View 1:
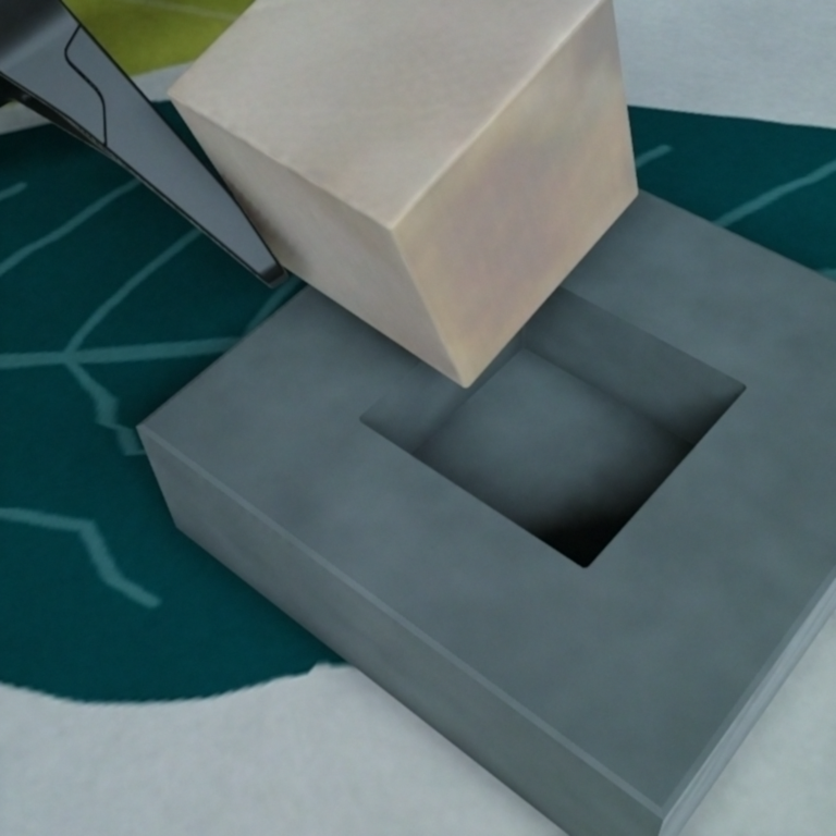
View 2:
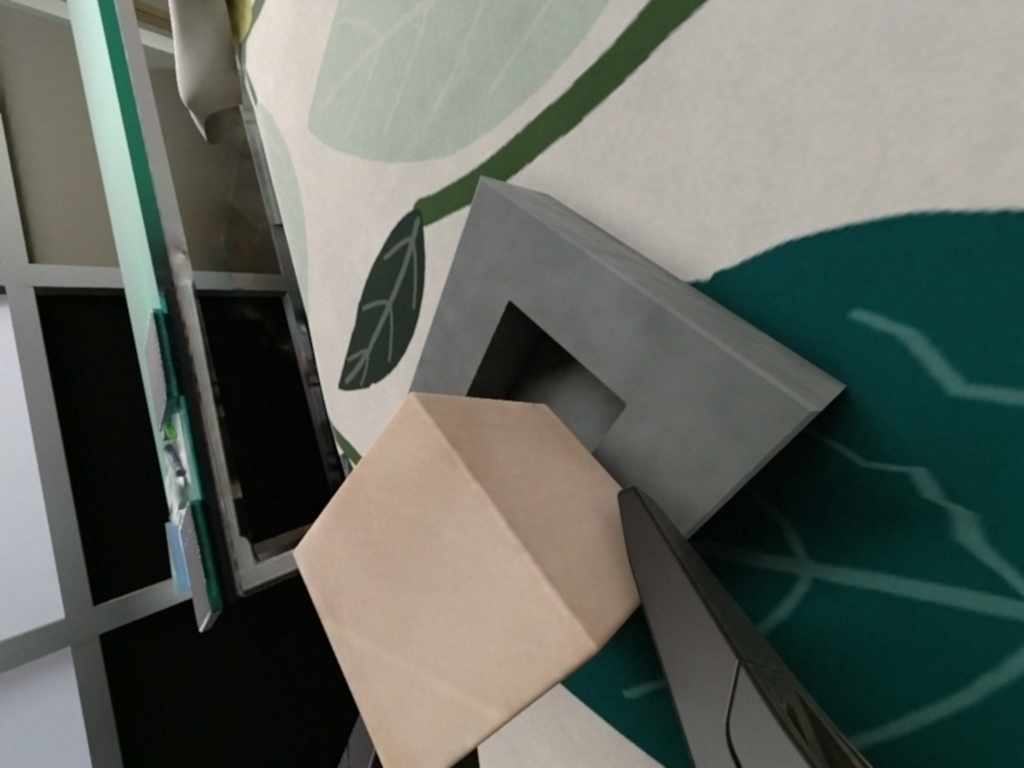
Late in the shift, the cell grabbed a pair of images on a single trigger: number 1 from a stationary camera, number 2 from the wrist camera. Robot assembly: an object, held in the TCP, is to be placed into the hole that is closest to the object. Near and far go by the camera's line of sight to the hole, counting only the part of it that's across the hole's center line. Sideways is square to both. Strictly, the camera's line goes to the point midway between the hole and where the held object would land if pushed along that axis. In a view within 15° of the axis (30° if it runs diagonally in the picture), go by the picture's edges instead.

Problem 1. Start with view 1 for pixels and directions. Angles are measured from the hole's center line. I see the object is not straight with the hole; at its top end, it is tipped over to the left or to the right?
It is tipped to the left.
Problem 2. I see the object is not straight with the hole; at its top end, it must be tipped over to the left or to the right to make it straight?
It must be tipped to the right.
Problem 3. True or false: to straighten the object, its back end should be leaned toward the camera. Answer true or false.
false
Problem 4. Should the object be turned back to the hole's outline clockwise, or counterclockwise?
counterclockwise
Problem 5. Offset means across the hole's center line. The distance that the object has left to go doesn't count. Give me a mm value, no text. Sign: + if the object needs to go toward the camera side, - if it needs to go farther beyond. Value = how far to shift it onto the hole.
29.1
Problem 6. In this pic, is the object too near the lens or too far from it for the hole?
Too far
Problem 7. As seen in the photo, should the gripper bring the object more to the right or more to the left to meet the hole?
It should bring it more to the right.
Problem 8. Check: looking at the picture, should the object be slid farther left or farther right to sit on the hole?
Farther right
